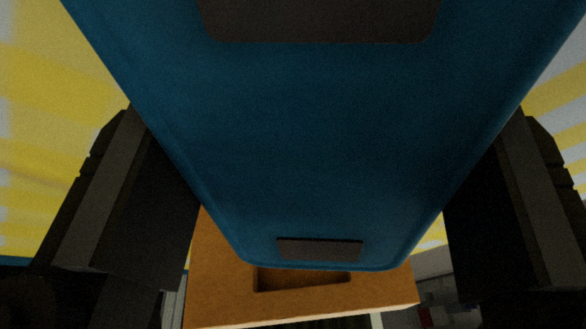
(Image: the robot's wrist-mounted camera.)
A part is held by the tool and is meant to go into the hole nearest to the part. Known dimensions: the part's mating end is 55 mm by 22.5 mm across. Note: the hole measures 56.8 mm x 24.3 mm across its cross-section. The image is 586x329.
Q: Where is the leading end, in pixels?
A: [320, 242]

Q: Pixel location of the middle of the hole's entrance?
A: [300, 266]

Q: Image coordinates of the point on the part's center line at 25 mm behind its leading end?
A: [320, 209]

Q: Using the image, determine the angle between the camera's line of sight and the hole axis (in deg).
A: 13.7

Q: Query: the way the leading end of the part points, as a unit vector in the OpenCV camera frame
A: [0.02, 0.55, 0.83]

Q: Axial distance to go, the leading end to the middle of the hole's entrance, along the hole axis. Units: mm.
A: Can't tell exactly from nearly end-on: roughly 59 to 77 mm. A side view would settle it.

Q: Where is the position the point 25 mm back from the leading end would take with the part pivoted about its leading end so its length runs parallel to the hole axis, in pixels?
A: [321, 216]

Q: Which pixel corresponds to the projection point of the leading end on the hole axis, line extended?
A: [291, 227]

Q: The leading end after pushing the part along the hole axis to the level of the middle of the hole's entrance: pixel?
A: [320, 276]

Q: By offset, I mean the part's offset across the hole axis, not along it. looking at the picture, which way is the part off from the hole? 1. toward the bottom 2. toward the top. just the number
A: 1

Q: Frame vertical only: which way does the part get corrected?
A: Toward the top

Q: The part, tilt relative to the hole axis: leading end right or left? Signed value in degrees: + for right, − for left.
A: 0.3

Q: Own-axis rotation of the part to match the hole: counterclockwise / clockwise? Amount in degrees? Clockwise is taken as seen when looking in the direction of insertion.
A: 8.8° counterclockwise

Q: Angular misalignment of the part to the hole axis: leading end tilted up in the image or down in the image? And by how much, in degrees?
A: 5.3° down

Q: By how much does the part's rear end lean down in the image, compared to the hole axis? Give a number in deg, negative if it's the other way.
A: -5.3
